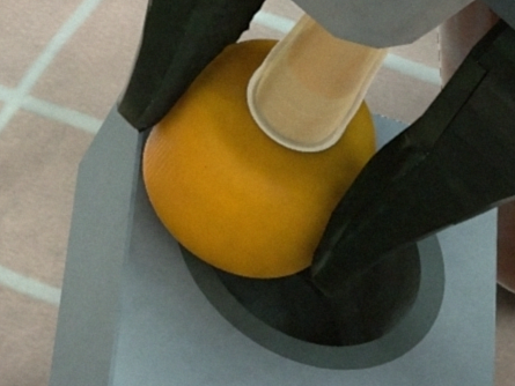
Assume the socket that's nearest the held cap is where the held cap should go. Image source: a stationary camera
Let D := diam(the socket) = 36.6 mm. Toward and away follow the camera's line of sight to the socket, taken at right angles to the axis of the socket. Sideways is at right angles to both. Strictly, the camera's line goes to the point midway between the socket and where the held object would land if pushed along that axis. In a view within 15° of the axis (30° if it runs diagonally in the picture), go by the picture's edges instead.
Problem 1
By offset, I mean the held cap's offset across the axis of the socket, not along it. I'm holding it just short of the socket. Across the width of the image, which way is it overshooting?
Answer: To the left.
